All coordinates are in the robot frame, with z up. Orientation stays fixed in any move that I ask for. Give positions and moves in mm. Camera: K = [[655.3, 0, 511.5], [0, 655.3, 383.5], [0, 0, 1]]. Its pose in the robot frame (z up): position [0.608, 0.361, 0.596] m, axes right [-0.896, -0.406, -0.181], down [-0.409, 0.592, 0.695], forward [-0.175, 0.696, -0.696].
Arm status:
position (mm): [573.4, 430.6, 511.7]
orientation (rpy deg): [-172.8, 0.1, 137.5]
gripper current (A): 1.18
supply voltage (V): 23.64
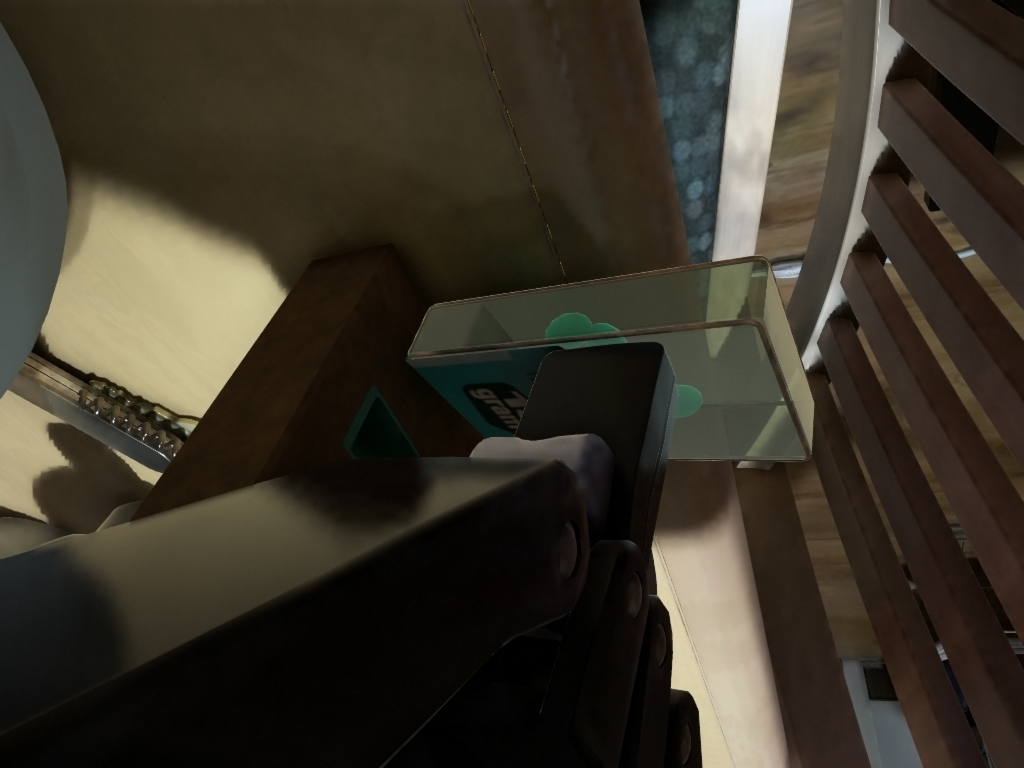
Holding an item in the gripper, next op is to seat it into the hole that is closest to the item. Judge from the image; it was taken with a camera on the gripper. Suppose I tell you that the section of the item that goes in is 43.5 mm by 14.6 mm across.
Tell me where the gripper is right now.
[573.4, 430.6, 511.7]
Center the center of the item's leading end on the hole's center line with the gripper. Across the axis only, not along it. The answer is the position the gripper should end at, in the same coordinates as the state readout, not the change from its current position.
[568.1, 436.1, 533.6]
